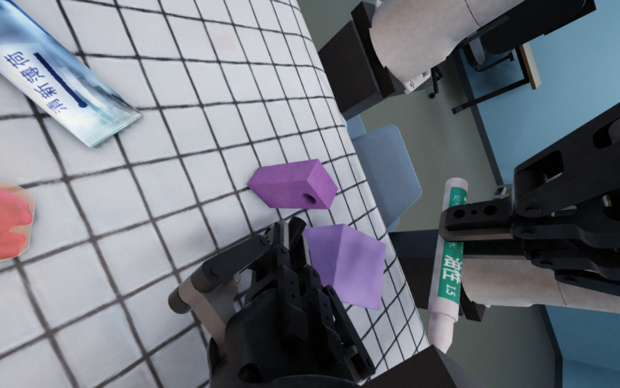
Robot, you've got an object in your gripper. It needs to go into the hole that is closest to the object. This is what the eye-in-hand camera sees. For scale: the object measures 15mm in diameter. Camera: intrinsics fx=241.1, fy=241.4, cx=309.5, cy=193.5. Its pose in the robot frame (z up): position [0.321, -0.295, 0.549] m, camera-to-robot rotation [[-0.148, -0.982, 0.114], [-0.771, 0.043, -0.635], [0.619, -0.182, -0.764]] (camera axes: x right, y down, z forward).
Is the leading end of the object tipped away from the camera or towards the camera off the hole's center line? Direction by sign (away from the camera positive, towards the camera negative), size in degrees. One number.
-1
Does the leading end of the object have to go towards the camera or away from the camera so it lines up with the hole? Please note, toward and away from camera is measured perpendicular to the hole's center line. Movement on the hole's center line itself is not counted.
towards
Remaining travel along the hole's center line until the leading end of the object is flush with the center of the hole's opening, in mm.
21.3 mm
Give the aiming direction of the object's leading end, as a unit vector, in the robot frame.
[0.75, -0.66, 0.02]
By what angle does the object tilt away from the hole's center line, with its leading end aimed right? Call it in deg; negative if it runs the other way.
1
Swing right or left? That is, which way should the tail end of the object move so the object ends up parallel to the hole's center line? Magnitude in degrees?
1 degree right
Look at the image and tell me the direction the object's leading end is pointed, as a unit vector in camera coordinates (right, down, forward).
[0.41, -0.77, 0.49]
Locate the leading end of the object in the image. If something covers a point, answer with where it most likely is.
(298,221)
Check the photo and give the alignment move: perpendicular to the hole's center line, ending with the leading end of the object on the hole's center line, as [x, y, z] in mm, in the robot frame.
[2.3, 2.7, 3.1]
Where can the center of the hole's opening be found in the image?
(307,199)
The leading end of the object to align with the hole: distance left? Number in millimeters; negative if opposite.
1.6
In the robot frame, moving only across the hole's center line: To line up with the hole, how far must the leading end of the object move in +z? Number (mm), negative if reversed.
3.1
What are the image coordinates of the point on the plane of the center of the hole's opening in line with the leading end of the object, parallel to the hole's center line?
(308,201)
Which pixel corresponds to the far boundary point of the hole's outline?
(306,202)
